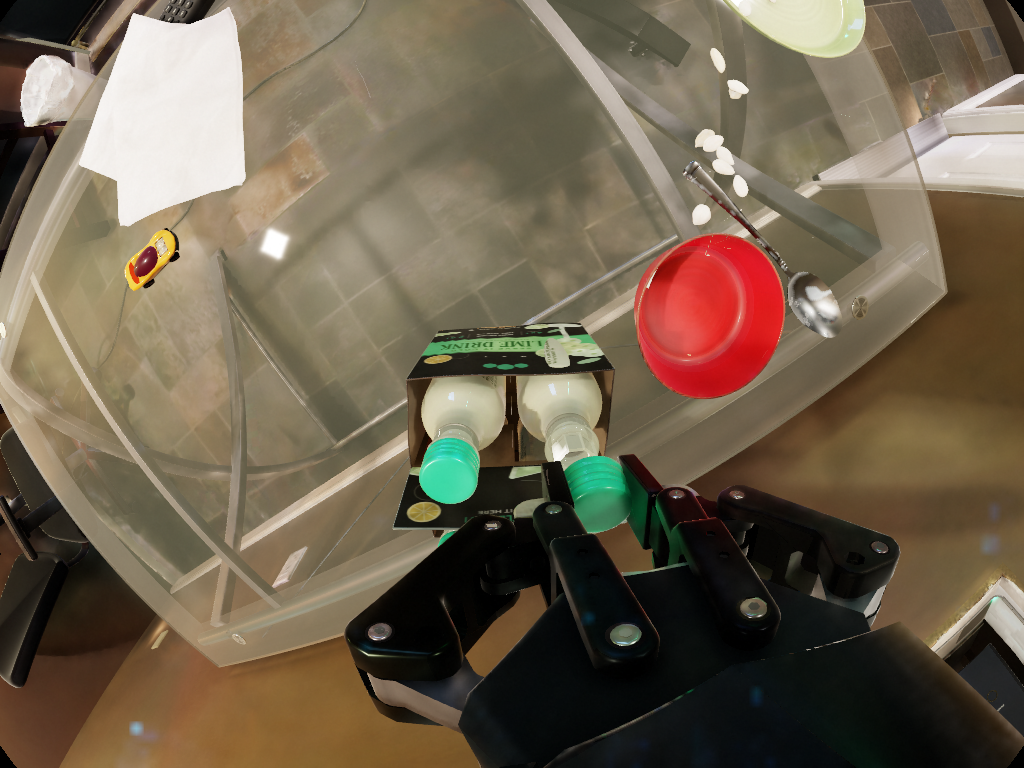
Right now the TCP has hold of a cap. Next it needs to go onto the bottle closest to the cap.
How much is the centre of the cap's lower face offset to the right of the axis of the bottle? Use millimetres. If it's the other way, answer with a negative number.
4.3

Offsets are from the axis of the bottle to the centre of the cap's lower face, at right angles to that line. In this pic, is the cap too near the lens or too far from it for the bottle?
Too near

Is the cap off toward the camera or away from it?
toward

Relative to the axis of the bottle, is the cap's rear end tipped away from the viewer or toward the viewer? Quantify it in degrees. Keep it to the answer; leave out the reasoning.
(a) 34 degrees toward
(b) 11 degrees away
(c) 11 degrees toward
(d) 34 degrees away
b

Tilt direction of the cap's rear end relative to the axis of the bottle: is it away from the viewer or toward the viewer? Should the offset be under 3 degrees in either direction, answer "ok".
Away
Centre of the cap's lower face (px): (591, 479)
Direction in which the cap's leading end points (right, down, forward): [-0.04, -0.53, 0.85]
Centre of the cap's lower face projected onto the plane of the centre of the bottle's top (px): (584, 456)
